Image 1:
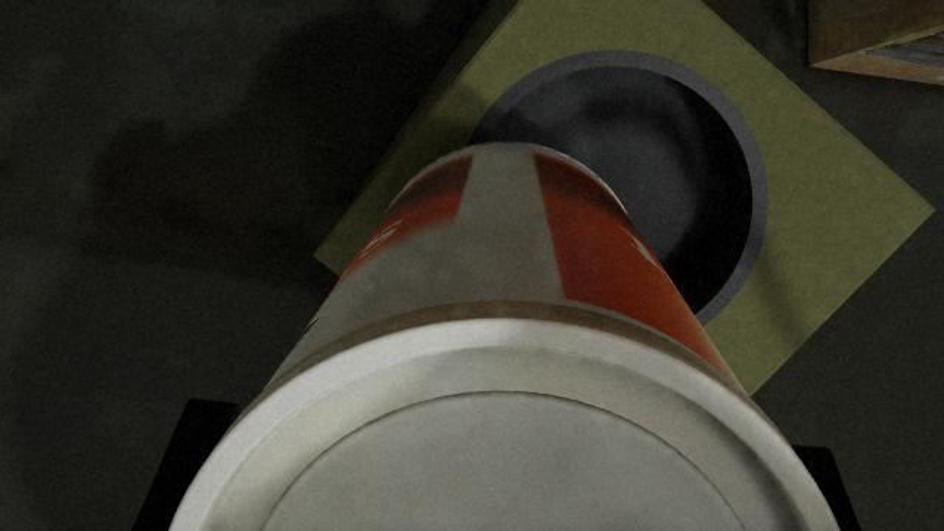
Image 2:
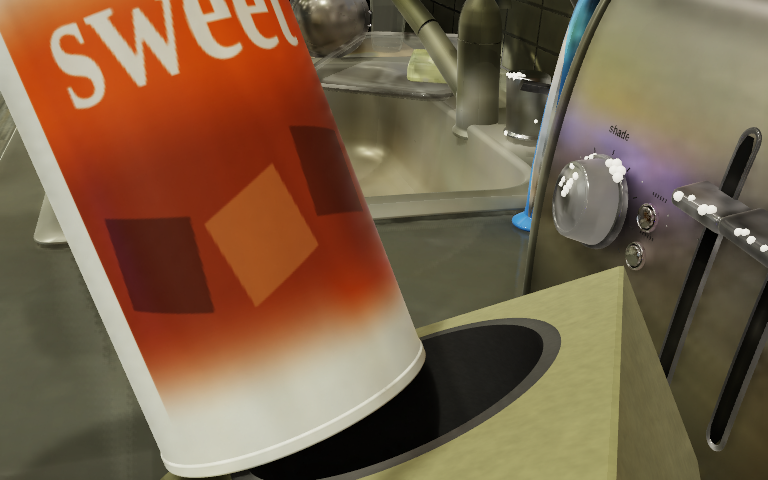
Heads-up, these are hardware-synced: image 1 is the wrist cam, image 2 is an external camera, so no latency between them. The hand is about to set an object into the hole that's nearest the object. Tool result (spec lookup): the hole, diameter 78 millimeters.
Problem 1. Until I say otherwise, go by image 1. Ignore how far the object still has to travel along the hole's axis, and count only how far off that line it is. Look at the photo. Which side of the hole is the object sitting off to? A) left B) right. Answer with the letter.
A

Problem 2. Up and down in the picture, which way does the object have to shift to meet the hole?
Up

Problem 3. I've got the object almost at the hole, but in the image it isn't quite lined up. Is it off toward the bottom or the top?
bottom

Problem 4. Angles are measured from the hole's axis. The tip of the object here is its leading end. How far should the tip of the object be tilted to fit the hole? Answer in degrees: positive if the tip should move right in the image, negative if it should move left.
+2°

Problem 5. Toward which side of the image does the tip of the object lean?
Left
